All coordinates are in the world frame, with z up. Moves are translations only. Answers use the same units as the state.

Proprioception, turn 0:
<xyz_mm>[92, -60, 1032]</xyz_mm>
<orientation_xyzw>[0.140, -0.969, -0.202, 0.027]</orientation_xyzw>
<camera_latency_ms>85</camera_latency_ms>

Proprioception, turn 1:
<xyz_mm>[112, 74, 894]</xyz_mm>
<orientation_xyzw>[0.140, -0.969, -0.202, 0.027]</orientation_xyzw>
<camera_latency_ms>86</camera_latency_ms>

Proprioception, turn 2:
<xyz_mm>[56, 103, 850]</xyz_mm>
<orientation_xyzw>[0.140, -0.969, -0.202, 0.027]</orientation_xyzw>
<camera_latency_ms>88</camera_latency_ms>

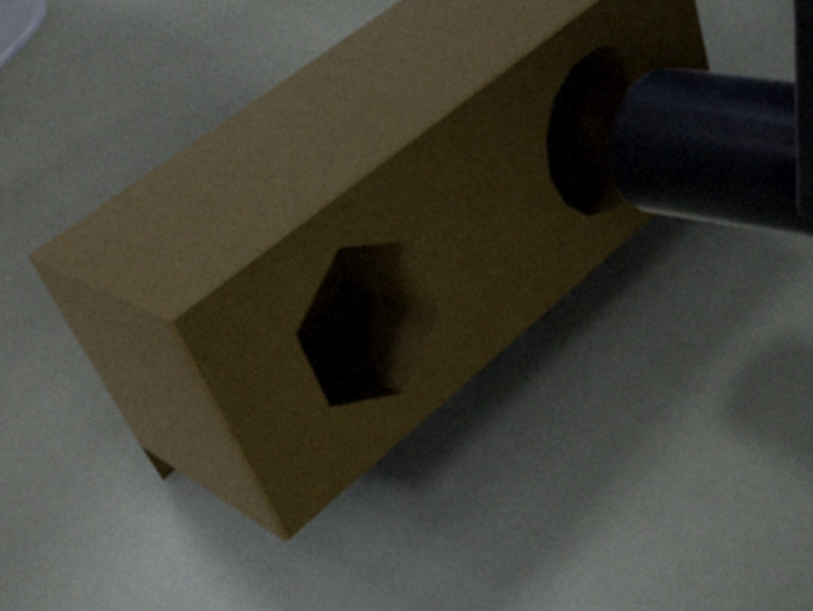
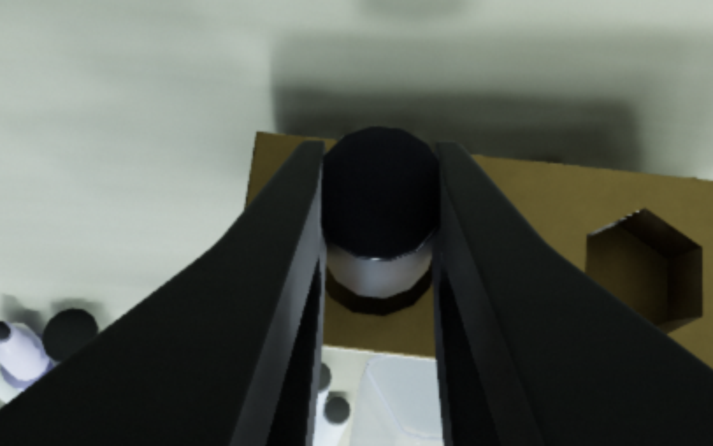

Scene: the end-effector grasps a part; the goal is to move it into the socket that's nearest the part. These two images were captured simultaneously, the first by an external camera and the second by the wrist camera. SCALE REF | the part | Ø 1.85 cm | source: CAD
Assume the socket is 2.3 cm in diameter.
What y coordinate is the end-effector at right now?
103 mm
